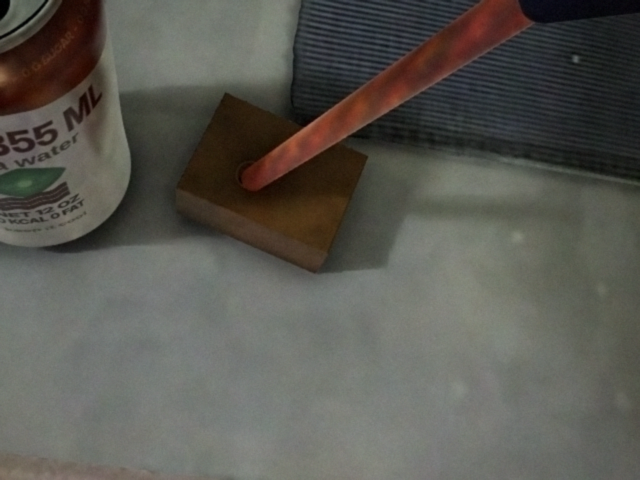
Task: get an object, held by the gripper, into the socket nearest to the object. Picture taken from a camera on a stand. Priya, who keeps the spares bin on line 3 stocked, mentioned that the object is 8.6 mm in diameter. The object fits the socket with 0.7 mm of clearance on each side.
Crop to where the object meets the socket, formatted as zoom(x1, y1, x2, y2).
zoom(200, 130, 300, 230)
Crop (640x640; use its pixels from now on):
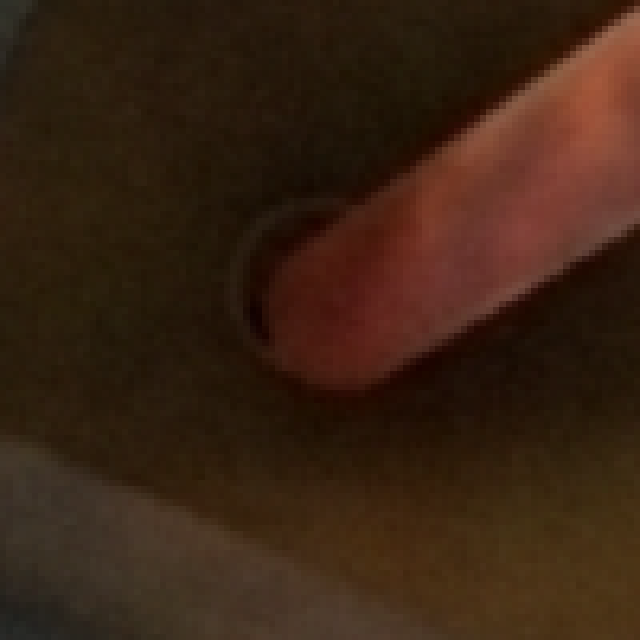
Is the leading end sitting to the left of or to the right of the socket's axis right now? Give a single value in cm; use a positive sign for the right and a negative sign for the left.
0.07
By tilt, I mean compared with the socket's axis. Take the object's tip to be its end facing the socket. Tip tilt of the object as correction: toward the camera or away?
As correction, the tip should be tilted 6° toward the camera.
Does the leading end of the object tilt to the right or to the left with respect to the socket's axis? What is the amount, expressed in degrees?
Left, 16°
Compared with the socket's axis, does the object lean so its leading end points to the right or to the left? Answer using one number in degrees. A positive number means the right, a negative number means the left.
-16
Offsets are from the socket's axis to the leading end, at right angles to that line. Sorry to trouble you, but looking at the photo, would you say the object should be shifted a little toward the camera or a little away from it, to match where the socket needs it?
away
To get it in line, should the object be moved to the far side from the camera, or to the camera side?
To the far side from the camera, 2.5 mm.
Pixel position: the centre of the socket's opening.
(326, 289)
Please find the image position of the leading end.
(332, 319)
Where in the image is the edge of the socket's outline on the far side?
(344, 211)
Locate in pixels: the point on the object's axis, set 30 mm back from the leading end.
(529, 189)
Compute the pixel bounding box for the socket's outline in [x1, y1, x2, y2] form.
[238, 209, 414, 370]
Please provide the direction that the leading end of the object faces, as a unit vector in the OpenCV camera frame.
[-0.42, 0.14, 0.90]
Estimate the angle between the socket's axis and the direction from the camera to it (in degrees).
24°
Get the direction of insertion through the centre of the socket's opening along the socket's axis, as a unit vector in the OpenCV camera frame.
[-0.18, 0.30, 0.93]
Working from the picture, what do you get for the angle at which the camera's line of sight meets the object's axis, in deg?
24°
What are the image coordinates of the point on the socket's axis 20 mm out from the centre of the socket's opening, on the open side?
(359, 141)
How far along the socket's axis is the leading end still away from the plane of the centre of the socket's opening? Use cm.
0.18 cm
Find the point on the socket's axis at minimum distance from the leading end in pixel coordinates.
(329, 277)
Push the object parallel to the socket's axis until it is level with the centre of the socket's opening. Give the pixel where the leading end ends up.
(330, 331)
